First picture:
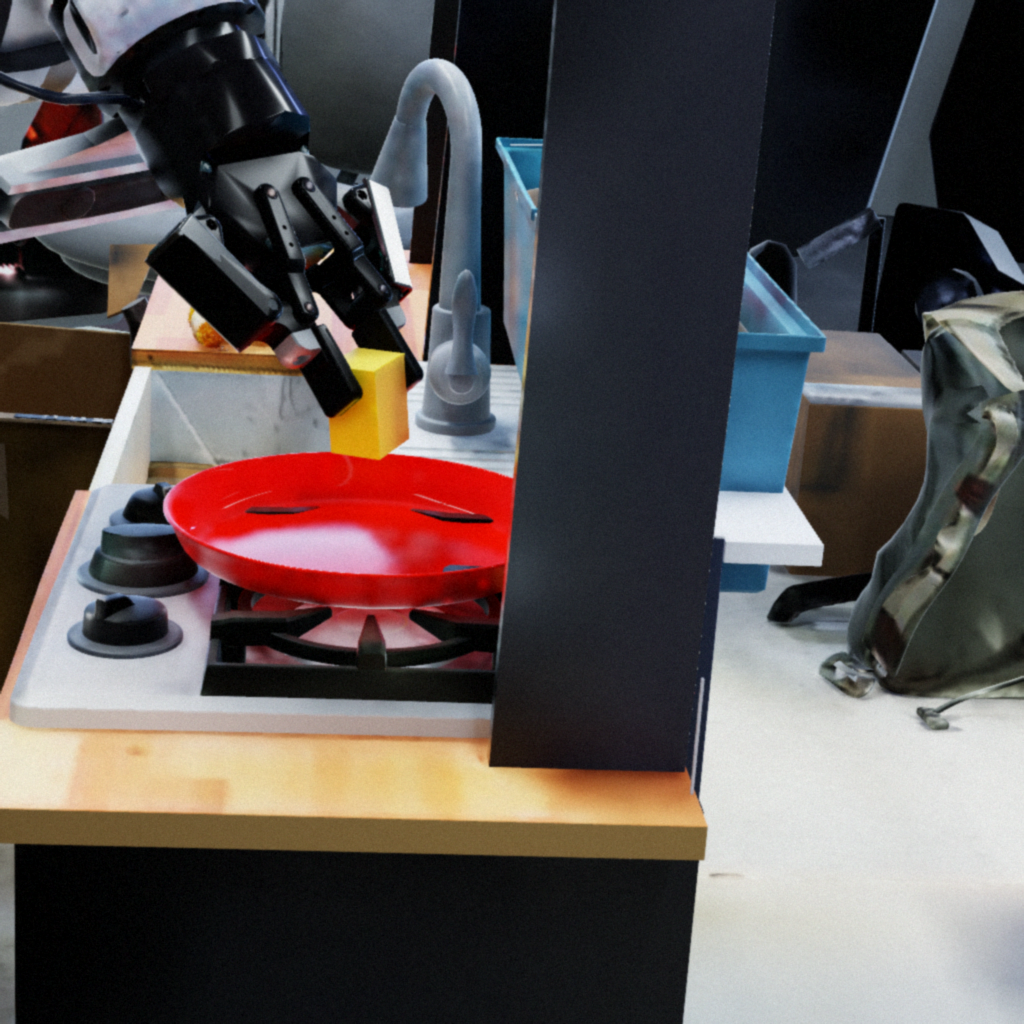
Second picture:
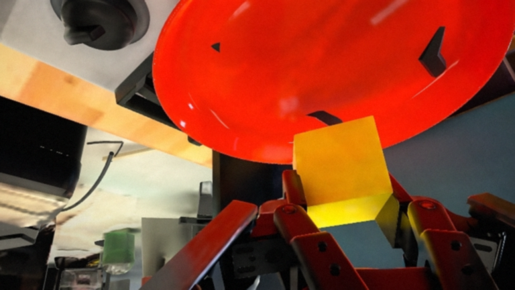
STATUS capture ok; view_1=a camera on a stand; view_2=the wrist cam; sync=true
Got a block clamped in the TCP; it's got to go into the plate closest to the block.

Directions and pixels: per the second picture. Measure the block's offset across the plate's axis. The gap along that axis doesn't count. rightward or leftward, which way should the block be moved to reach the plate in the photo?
rightward

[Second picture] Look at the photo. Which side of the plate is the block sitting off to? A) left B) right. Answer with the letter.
A

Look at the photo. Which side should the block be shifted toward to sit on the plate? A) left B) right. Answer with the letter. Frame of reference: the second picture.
B

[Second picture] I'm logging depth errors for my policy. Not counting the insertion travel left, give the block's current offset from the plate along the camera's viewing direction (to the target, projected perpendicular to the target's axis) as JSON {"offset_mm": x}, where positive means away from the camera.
{"offset_mm": 1.5}

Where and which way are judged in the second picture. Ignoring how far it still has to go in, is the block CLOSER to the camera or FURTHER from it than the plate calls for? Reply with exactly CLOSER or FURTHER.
FURTHER

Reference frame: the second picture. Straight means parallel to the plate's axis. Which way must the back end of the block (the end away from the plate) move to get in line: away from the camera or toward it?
Away from the camera

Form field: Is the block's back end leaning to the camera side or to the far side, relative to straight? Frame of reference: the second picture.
The back end leans 6.2° to the camera side.
